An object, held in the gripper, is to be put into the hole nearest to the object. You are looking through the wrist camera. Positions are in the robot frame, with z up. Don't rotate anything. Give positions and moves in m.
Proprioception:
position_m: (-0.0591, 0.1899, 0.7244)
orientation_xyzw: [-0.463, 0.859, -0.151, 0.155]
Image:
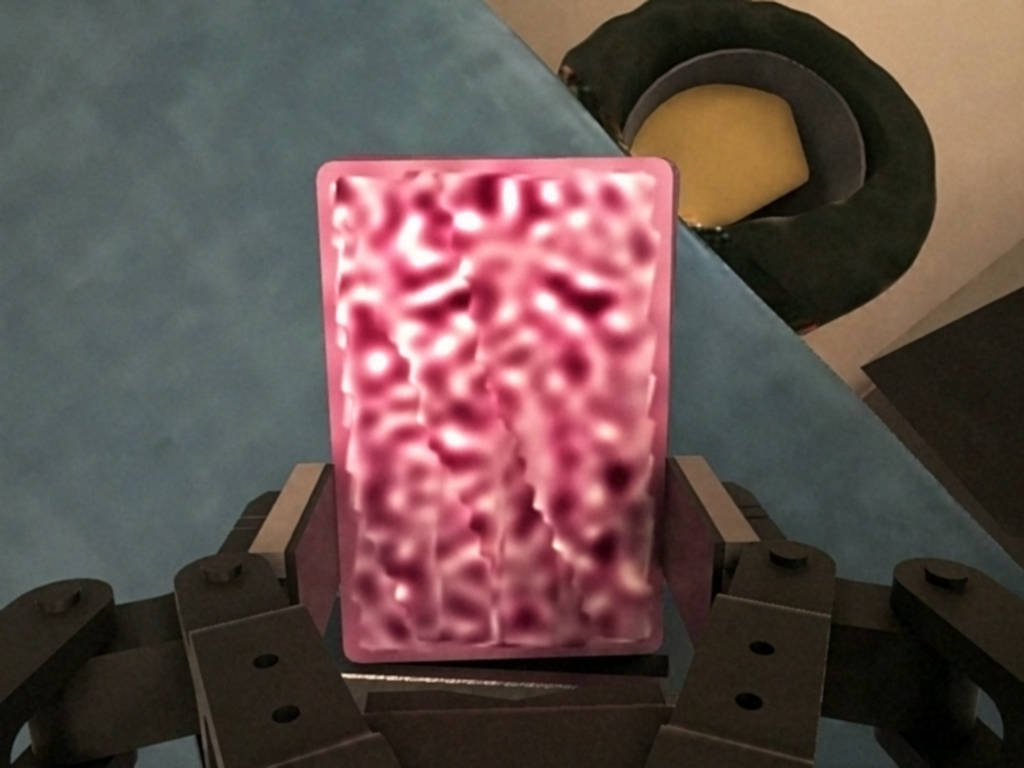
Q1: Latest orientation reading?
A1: [-0.463, 0.859, -0.151, 0.155]

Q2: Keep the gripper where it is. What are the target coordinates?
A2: (-0.0591, 0.1899, 0.7244)
